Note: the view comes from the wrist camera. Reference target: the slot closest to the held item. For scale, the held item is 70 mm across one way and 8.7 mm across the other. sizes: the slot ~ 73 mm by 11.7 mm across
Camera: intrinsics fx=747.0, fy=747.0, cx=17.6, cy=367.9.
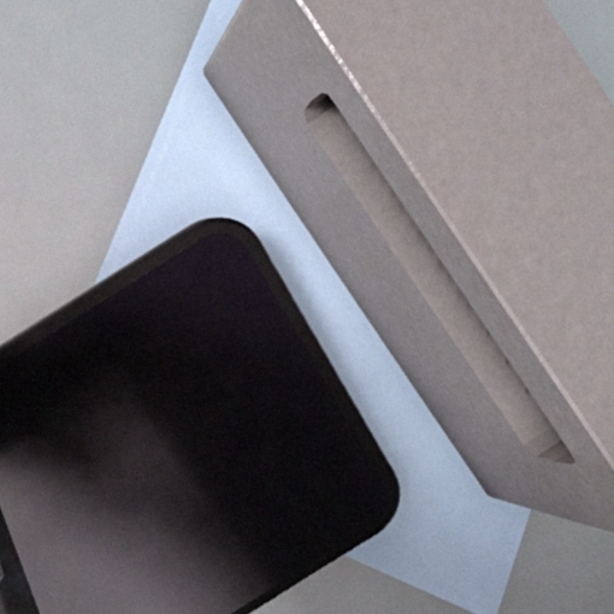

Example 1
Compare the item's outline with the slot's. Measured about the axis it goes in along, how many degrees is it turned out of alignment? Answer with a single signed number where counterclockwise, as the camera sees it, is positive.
-6 degrees

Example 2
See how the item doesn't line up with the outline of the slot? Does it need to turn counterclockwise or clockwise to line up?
counterclockwise

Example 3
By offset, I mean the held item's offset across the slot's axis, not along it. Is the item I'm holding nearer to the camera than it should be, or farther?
It's farther than it should be.

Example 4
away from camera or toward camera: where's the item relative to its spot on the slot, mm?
away from camera, 18.3 mm

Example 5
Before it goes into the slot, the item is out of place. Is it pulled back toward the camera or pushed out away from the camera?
Pushed out
